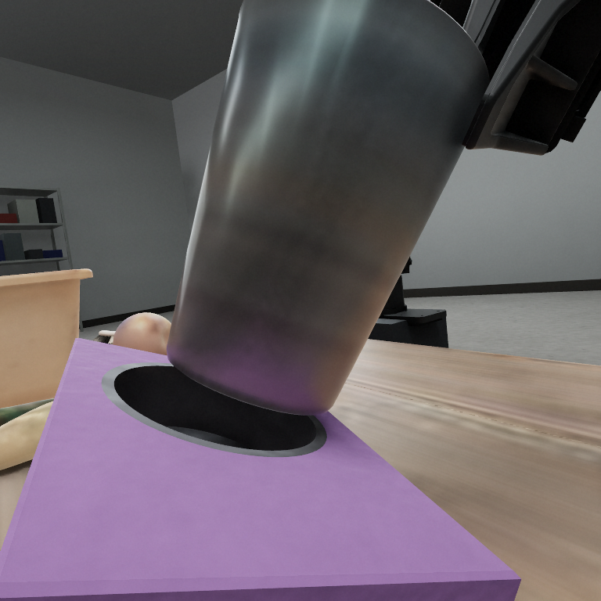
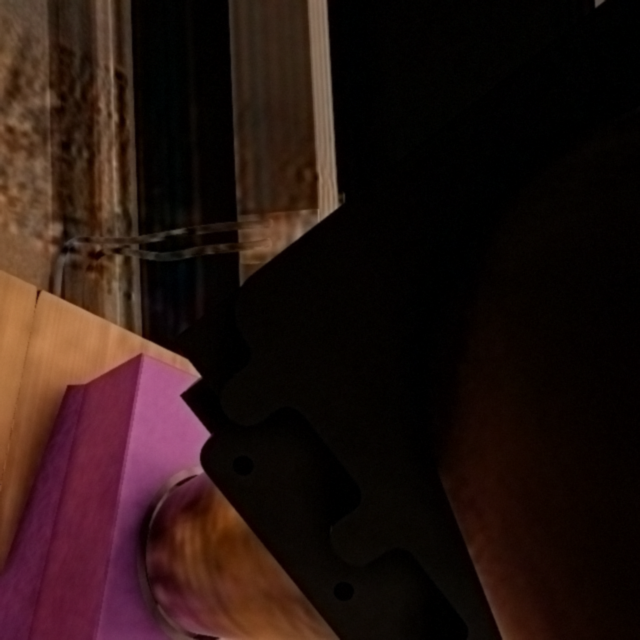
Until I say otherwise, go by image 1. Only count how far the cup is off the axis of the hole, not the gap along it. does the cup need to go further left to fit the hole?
yes
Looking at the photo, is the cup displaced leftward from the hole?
No
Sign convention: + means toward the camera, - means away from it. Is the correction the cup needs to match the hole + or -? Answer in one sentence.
The correction is +.
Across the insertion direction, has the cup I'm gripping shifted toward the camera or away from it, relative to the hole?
It has shifted away from the camera.
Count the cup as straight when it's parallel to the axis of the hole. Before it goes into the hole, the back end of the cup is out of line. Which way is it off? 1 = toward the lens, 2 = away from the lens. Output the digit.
2
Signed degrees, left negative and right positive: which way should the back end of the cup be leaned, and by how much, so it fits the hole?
-2°
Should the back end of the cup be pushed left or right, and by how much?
Left, 2°
